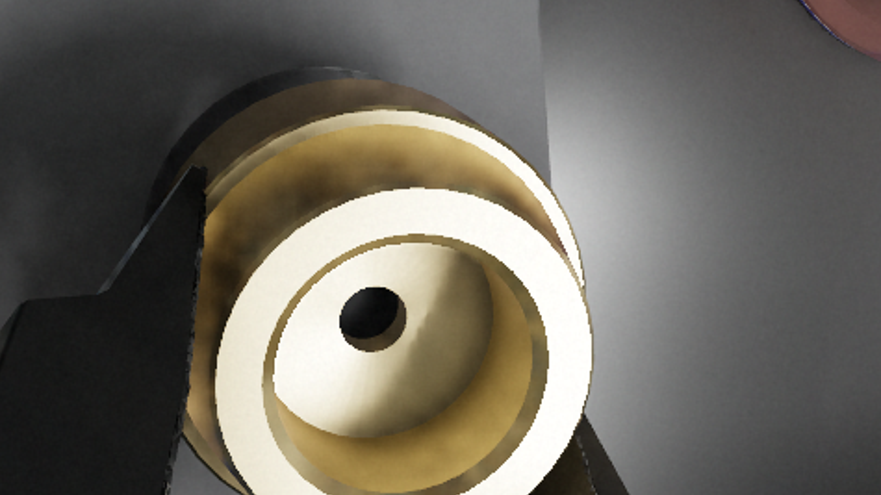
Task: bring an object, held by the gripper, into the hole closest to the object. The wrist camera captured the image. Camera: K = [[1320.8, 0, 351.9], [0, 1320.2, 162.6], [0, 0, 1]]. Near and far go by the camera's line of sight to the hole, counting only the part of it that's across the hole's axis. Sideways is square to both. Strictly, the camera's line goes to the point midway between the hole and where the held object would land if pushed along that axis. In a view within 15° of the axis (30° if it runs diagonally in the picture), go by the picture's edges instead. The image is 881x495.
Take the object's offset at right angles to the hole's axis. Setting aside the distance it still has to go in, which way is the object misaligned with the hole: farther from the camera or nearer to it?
Nearer

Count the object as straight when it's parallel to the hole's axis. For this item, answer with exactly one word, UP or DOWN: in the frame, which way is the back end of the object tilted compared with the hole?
DOWN

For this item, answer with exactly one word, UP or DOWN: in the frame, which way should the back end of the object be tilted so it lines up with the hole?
UP
